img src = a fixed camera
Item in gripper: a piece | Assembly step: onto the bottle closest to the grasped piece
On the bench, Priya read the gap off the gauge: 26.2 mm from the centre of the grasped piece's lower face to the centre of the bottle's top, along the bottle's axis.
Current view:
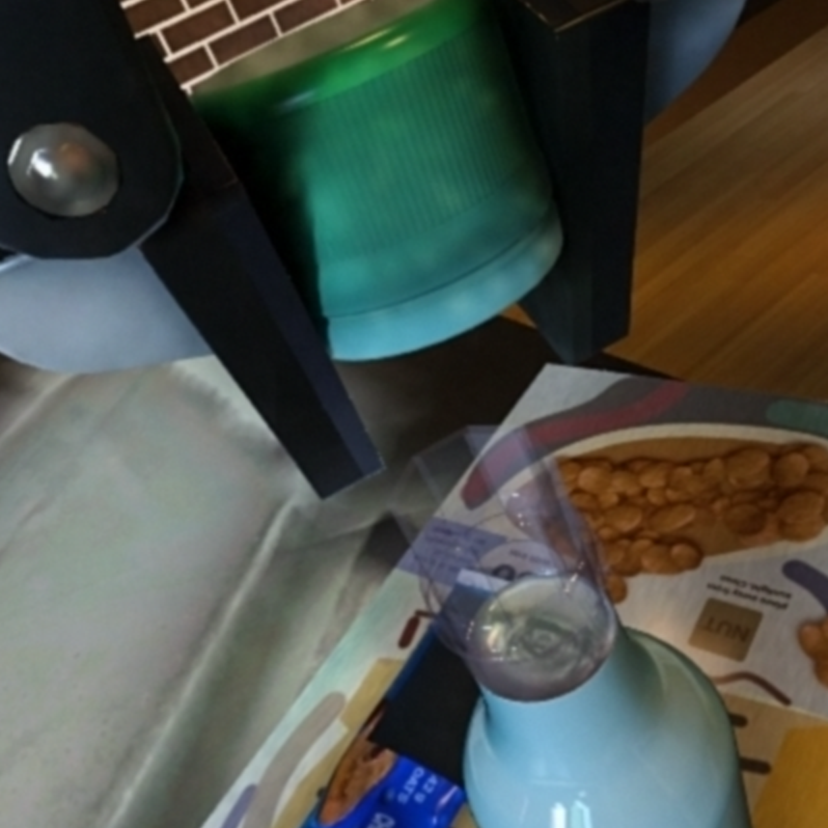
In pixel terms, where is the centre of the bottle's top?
[468, 480]
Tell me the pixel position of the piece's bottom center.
[427, 280]
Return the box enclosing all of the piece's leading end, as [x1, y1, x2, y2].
[298, 212, 563, 363]
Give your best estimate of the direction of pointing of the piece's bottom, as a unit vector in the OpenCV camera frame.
[0.31, 0.72, 0.62]
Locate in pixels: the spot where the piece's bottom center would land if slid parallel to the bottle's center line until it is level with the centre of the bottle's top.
[509, 481]
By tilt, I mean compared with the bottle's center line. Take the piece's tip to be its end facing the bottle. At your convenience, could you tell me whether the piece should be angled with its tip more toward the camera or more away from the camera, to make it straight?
Away
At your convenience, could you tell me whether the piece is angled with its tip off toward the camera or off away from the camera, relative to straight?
Toward
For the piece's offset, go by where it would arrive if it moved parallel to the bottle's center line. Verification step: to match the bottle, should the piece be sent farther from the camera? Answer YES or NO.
YES
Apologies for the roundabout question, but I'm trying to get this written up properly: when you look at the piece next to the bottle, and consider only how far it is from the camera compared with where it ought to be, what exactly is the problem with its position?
It's too close to the camera
